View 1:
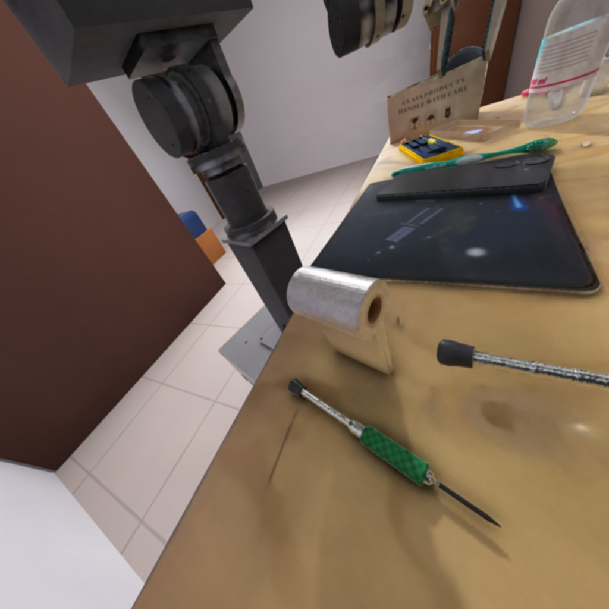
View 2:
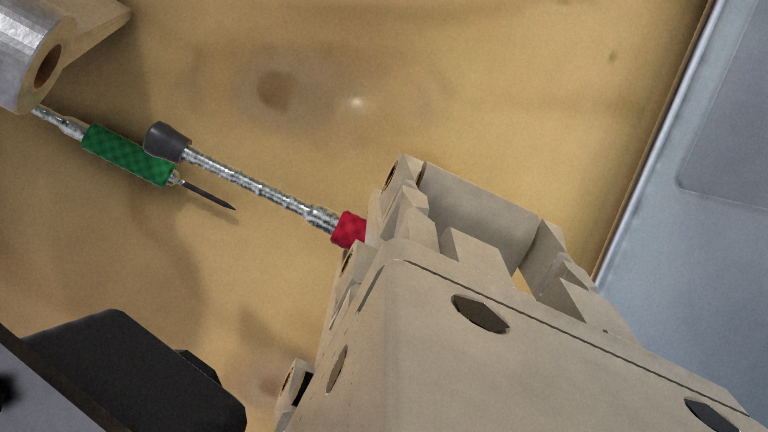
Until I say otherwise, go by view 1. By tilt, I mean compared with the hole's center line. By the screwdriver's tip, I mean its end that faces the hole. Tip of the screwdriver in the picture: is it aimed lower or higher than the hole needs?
lower

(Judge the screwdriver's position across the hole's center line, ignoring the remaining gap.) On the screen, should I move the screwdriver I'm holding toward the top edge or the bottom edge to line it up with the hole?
top

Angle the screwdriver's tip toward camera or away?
toward

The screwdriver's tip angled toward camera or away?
away
